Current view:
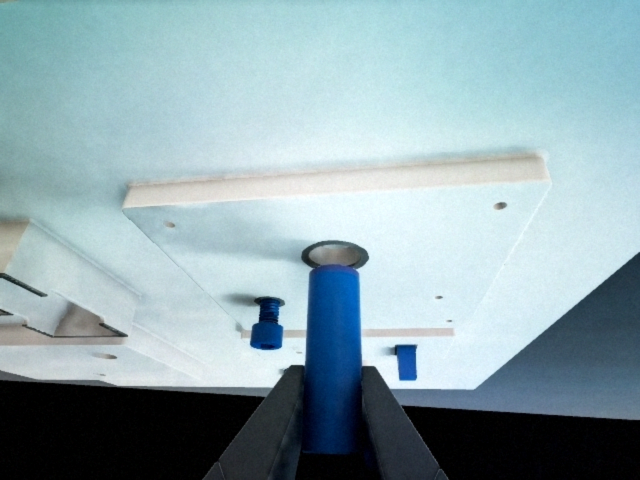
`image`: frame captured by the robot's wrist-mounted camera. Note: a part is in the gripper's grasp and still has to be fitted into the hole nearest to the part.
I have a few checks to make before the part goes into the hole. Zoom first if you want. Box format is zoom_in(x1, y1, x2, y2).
zoom_in(200, 160, 520, 480)
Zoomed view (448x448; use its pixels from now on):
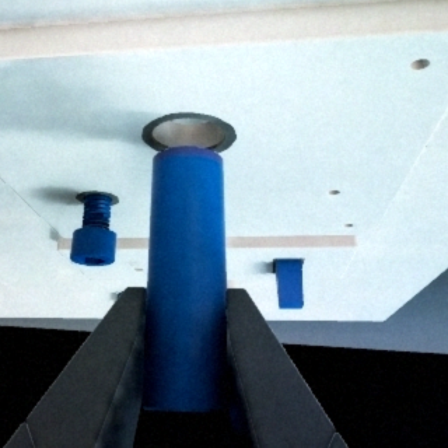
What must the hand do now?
It's lined up and straight, so slide it straight in.
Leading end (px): [187, 159]
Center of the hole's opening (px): [188, 136]
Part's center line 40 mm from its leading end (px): [185, 354]
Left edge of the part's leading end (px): [152, 159]
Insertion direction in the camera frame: [0.03, -0.86, 0.51]
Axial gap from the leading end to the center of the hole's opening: 6 mm
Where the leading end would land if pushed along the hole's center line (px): [188, 136]
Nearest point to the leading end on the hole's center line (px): [188, 160]
